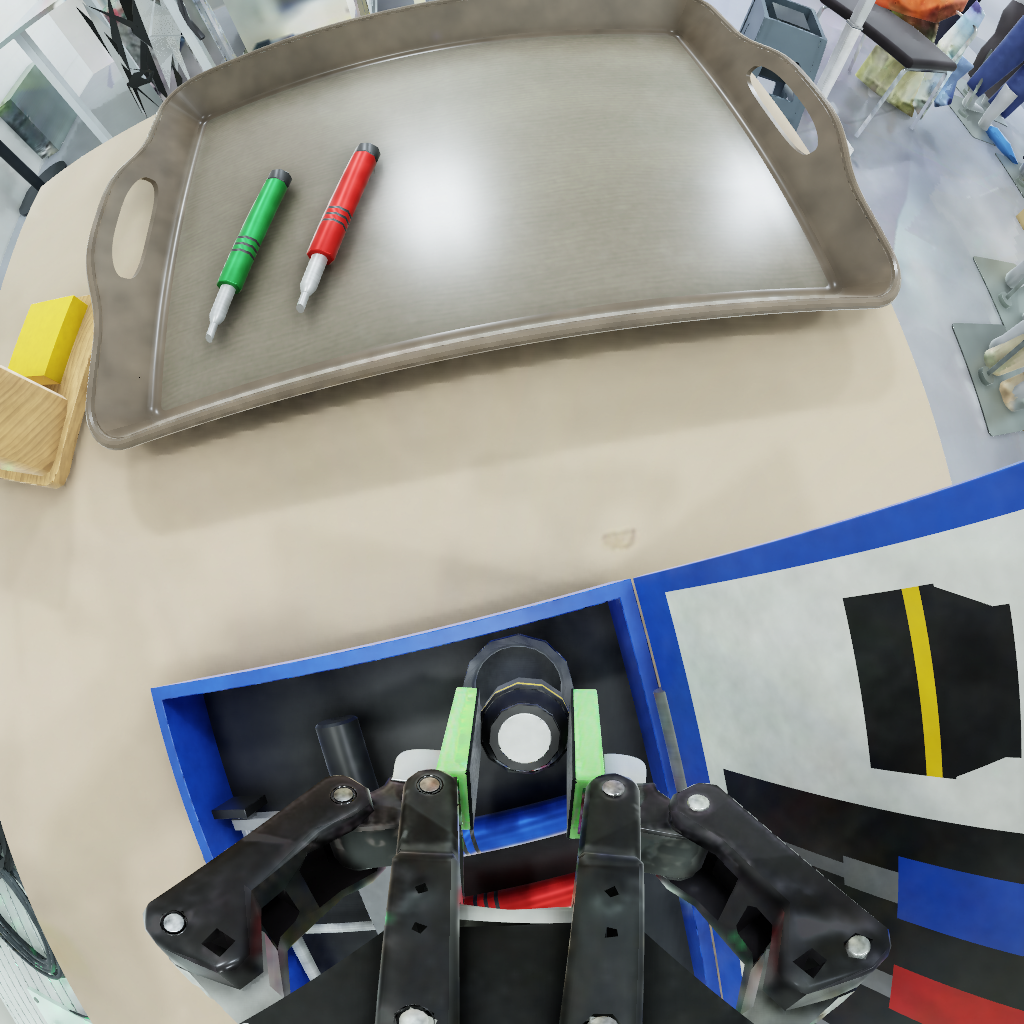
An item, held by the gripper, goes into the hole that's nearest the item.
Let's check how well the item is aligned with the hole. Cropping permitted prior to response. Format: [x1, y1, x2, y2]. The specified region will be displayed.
[390, 620, 610, 840]
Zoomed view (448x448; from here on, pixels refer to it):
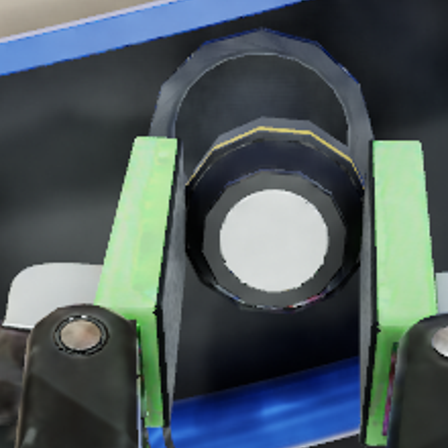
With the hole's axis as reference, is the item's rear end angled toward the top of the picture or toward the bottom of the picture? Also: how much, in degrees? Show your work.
Leading end at (277, 201)
20 mm back along its center line: (274, 233)
If it were straight, that would be at (276, 234)
The difference has a component of 1.3 px toward the top of the picture
At about 6.57 px/mm, that's 1.3 / 6.57 = 0.2 mm
Its rear end leans asin(0.2 / 20) = 1° that way, so its leading end points toward the bottom of the picture
Final answer: Up, 1 degree
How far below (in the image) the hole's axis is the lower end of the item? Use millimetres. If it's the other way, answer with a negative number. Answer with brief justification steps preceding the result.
Leading end at (277, 201), hole at (260, 142)
Gap along the axis ≈ 12.4 mm
Pushed straight in, it lands at (278, 185)
Its miss has a component of 42.9 px toward the bottom of the picture
Scale that way ≈ 5.58 px/mm
Offset = 42.9 / 5.58 = 7.7 mm
Final answer: +7.7
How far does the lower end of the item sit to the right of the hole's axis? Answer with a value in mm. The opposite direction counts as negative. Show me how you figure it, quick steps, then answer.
Leading end at (277, 201), hole at (260, 142)
Gap along the axis ≈ 12.4 mm
Pushed straight in, it lands at (278, 185)
Its miss has a component of 17.6 px to the right
Scale that way ≈ 5.82 px/mm
Offset = 17.6 / 5.82 = 3.0 mm
Final answer: +3.0
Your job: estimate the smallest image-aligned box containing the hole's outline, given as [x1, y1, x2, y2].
[169, 52, 351, 227]
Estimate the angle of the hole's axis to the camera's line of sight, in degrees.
11 degrees
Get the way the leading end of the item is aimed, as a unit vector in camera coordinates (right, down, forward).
[0.05, 0.17, 0.98]
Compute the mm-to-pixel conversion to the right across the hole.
5.8
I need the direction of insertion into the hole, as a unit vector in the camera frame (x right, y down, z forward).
[0.03, 0.16, 0.99]
